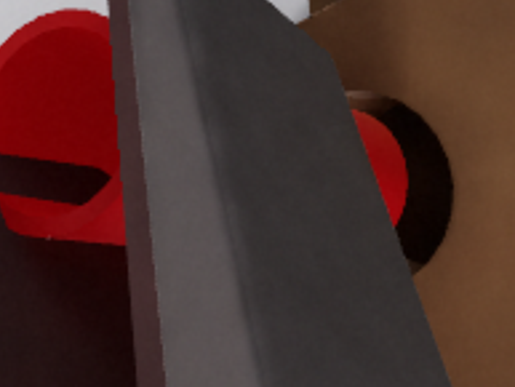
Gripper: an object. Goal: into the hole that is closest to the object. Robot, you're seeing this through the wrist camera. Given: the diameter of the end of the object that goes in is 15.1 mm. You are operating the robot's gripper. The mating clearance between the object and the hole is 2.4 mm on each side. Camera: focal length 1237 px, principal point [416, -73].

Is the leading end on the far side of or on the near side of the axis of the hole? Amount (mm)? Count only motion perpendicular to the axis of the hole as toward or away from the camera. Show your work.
Leading end at [341, 186], hole at [357, 191]
Gap along the axis ≈ 3.0 mm
Pushed straight in, it lands at [351, 184]
Its miss has a component of 4.7 px to the far side
Scale that way ≈ 9.37 px/mm
Offset = 4.7 / 9.37 = 0.5 mm
Answer: far side, 0.5 mm
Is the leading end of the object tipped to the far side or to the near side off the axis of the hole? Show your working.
Leading end at [341, 186]
30 mm back along its center line: [171, 146]
If it were straight, that would be at [202, 206]
The difference has a component of 27.7 px to the far side
At about 11.9 px/mm, that's 27.7 / 11.9 = 2.3 mm
Its back end leans asin(2.3 / 30) = 4° that way, so its leading end points to the near side
Answer: near side
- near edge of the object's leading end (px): [411, 174]
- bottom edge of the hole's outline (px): [371, 293]
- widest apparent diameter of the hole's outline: 204 px
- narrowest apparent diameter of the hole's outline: 187 px
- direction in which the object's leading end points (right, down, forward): [0.38, 0.28, 0.88]
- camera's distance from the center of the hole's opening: 12.7 cm
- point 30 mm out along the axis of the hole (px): [226, 212]
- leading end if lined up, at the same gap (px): [347, 192]
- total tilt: 10°
